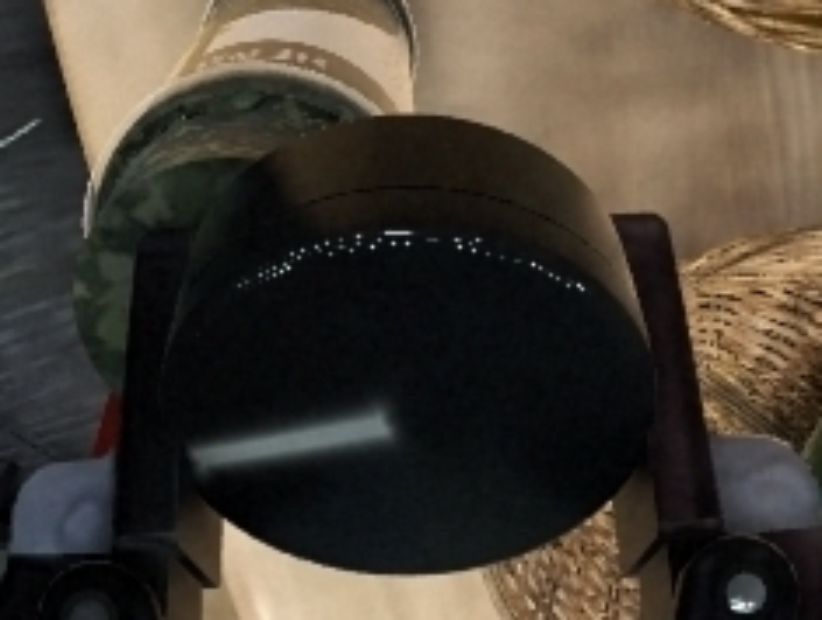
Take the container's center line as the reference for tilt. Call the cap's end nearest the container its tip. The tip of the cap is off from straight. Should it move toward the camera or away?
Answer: away
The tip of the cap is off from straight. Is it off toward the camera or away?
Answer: toward
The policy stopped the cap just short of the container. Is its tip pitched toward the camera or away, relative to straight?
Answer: Its tip is pitched toward the camera.
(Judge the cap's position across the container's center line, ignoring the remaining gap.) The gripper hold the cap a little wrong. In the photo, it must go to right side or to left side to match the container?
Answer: Left side
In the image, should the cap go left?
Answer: Yes
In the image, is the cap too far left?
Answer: No
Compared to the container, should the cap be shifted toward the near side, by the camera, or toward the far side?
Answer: Toward the far side, 7 mm.
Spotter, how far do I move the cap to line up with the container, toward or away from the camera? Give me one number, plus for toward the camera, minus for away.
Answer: -7 mm
